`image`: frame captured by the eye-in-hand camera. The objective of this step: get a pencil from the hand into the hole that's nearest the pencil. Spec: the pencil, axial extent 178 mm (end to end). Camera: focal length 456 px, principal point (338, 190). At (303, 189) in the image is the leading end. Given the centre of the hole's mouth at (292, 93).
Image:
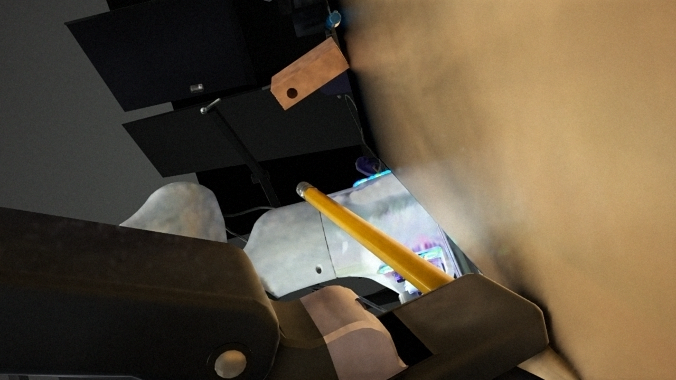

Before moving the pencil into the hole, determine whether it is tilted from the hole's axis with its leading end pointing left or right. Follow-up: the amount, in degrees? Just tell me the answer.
Left, 13.7°
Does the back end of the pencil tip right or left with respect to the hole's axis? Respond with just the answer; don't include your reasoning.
Right
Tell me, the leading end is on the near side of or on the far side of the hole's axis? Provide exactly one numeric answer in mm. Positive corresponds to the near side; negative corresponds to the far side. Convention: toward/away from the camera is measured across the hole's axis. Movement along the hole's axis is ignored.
1.2
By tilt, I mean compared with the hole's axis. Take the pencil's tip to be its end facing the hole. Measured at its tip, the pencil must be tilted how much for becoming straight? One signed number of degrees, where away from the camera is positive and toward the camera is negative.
-15.5°
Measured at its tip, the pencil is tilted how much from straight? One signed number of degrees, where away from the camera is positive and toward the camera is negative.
+15.5°
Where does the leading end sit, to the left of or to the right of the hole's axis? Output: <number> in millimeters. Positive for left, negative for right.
-2.9
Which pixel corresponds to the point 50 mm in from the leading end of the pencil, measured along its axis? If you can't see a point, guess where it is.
(335, 211)
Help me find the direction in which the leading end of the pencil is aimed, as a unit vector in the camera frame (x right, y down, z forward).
[-0.33, -0.19, 0.93]
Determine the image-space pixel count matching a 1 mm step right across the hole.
1.2
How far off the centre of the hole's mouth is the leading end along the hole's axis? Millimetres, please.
Unclear from this far: probably 149 to 191 mm. A closer look would help.
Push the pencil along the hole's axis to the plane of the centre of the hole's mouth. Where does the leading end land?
(295, 91)
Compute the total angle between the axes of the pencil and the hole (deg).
20.6°
